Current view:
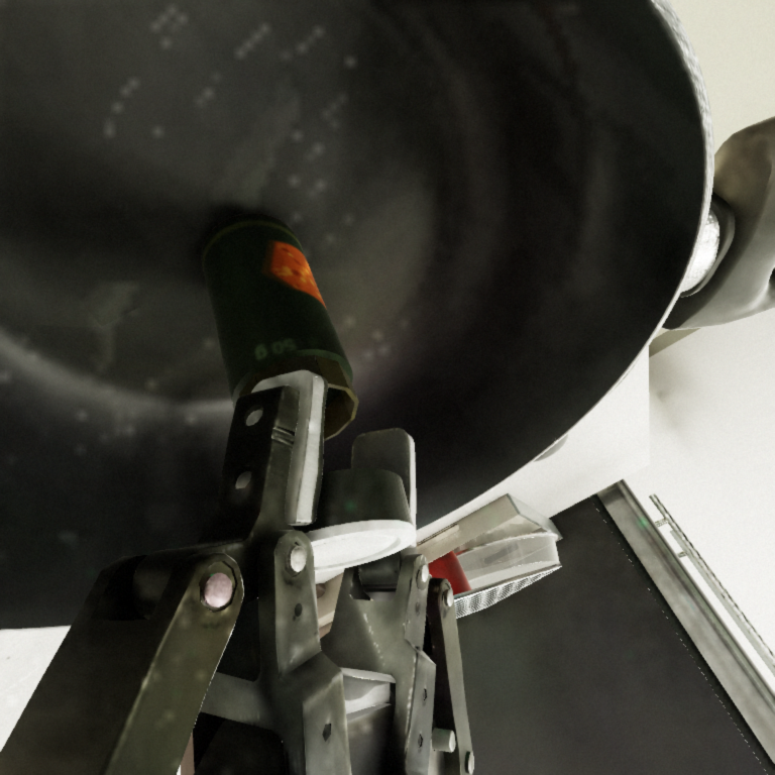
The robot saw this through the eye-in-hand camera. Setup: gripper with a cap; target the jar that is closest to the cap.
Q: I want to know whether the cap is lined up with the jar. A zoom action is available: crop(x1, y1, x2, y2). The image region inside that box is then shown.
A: crop(140, 330, 420, 610)
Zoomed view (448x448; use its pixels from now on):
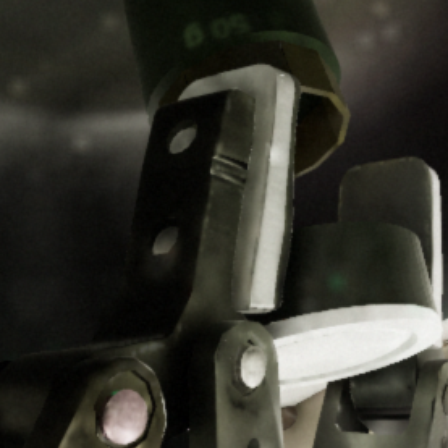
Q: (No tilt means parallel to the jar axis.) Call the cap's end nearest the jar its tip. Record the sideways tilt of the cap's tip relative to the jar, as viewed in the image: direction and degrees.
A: Right, 7.5°
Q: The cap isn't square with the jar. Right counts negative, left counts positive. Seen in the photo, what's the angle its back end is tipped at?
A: 7.5°
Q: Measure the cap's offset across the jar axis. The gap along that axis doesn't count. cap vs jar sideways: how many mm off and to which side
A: 0.7 mm, right
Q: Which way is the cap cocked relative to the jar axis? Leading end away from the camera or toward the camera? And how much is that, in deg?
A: 2.8° toward
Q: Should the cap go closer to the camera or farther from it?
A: Farther
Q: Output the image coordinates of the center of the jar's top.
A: (263, 145)
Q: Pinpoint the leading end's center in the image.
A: (307, 272)
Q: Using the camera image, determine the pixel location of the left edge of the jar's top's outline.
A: (171, 174)
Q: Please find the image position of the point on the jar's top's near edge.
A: (246, 92)
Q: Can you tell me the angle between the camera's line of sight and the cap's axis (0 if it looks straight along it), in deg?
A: 71.0
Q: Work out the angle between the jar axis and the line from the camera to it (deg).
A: 57.6
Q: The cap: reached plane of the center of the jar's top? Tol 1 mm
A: no
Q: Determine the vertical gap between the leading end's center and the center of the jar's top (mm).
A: 28.8
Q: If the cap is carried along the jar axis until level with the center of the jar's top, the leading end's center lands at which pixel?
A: (264, 137)
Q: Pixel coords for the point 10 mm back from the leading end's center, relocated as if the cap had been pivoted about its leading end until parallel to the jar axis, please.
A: (325, 326)
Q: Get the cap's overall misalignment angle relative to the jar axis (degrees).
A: 8.0
